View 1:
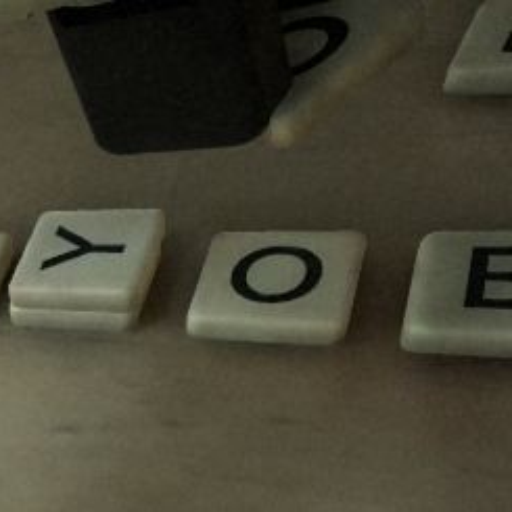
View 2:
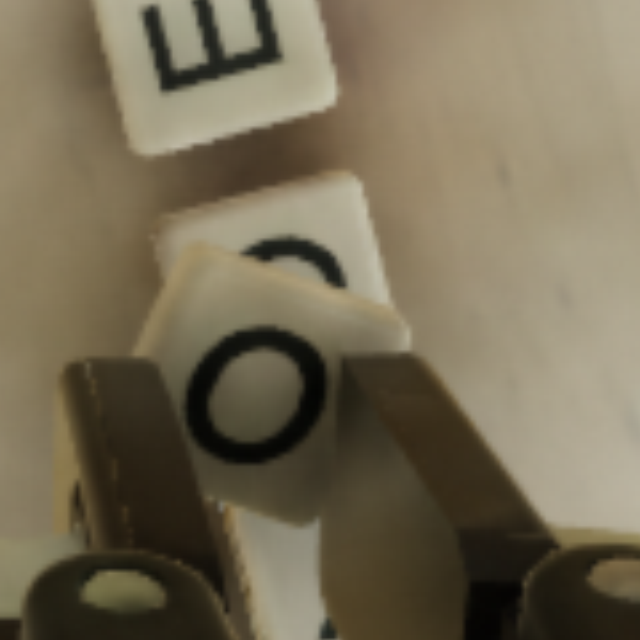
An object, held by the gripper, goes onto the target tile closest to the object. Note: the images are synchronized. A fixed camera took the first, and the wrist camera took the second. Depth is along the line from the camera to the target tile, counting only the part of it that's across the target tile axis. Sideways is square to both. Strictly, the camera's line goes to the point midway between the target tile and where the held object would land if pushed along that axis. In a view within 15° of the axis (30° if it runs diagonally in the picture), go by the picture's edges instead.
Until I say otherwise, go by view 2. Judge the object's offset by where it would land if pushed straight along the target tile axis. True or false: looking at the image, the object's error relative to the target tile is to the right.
False
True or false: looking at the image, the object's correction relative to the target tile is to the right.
True
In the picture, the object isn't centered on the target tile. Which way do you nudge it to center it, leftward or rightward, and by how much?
Rightward, 6 mm
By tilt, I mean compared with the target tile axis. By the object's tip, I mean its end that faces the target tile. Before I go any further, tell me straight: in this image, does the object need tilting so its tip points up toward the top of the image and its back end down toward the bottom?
No
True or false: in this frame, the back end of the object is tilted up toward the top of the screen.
False
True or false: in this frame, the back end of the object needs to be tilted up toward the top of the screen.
True
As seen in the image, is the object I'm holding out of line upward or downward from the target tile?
downward
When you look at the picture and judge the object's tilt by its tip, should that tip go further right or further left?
The tip should go further right.
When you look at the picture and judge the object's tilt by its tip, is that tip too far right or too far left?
The tip is too far left.
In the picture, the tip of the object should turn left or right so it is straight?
right
